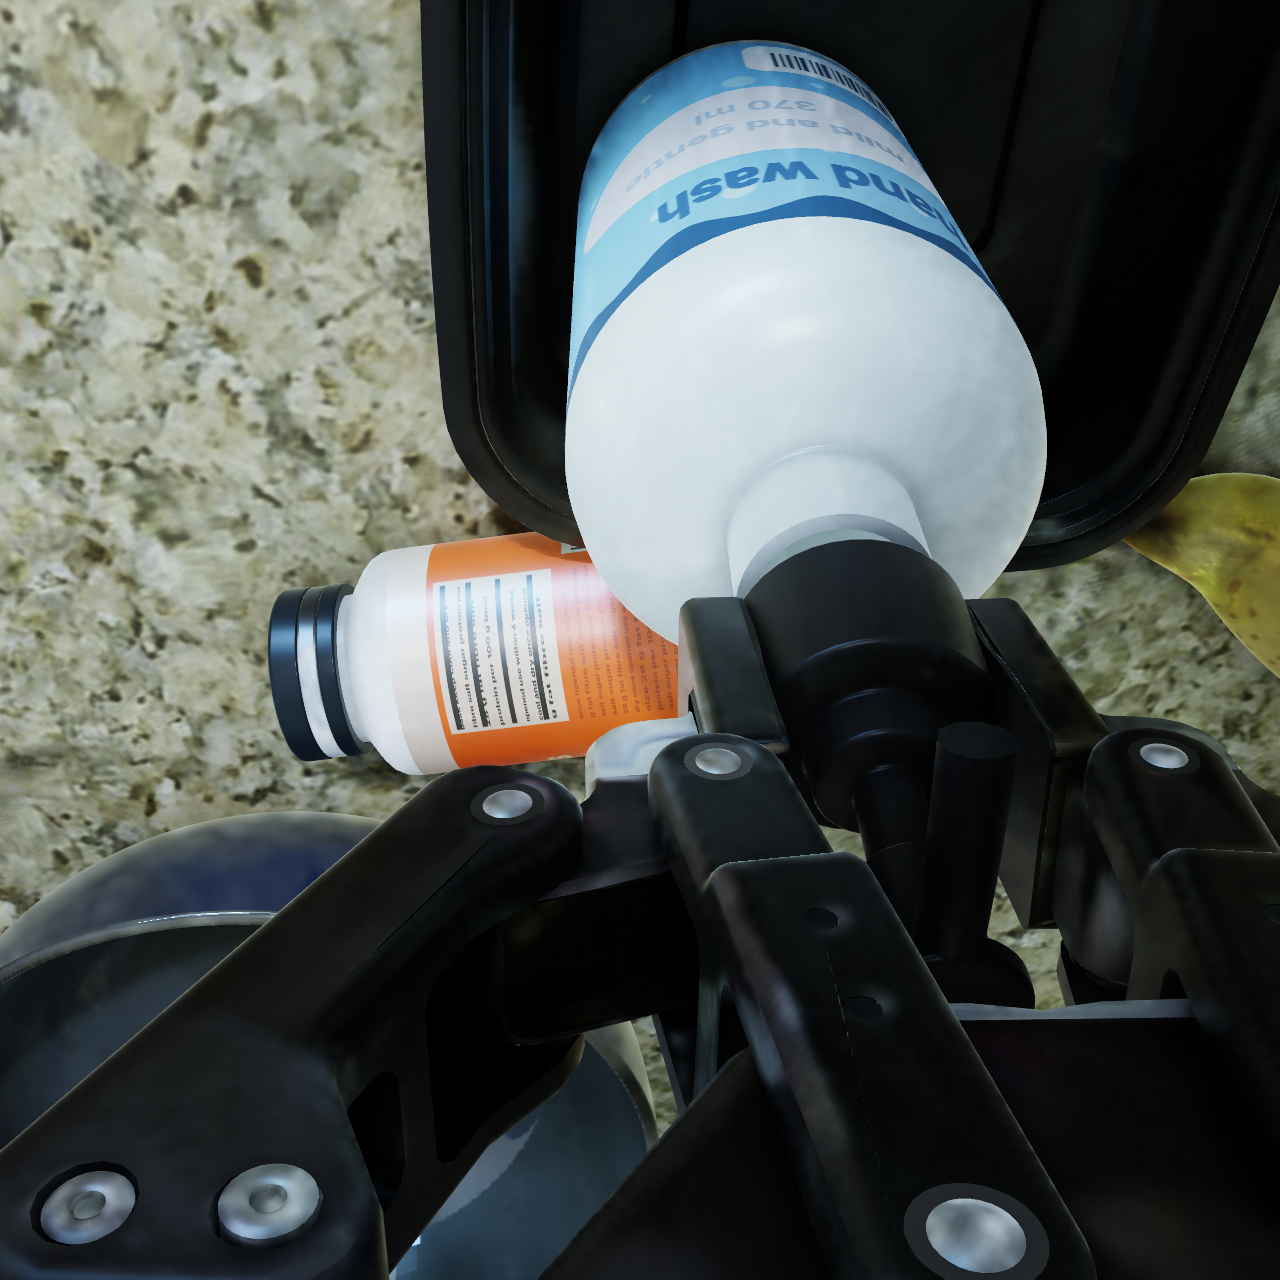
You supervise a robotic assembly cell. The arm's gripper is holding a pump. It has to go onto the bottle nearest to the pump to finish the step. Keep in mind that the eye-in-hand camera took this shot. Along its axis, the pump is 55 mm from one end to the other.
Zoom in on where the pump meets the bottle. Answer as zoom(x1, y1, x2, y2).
zoom(480, 340, 1250, 1110)
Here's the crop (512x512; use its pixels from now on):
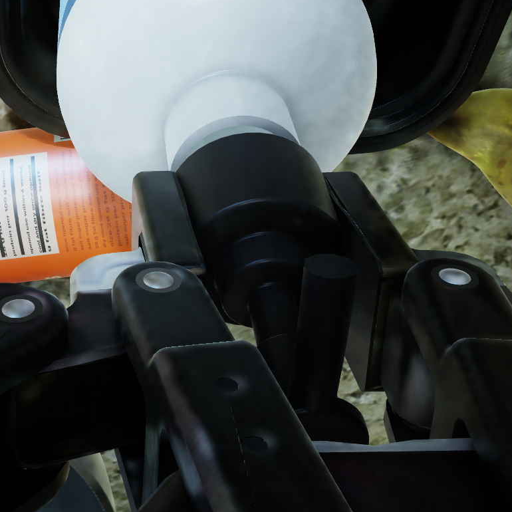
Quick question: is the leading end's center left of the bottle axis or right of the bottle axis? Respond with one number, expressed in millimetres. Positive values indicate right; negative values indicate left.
0.3
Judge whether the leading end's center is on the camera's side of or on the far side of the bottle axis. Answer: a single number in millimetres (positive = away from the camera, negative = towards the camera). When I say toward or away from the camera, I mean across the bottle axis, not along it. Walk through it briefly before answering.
Leading end at [244, 195], bottle at [237, 174]
Gap along the axis ≈ 2.9 mm
Pushed straight on, it lands at [242, 186]
Its miss has a component of 12.4 px away from the camera
Scale that way ≈ 4.65 px/mm
Offset = 12.4 / 4.65 = 2.7 mm
So: 2.7
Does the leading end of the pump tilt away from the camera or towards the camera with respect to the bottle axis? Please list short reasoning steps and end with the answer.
If it were straight, the pump would be seen about 35° from end-on
It's seen about 39° from end-on
Its tail end leans 39 - 35 = 4° away from the camera, so its leading end points towards the camera
So: towards
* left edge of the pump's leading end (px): [167, 214]
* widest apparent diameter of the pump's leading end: 158 px
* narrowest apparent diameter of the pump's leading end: 121 px
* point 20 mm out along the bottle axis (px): [254, 242]
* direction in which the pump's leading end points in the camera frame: [-0.04, -0.62, 0.79]
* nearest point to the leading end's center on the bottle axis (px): [239, 183]
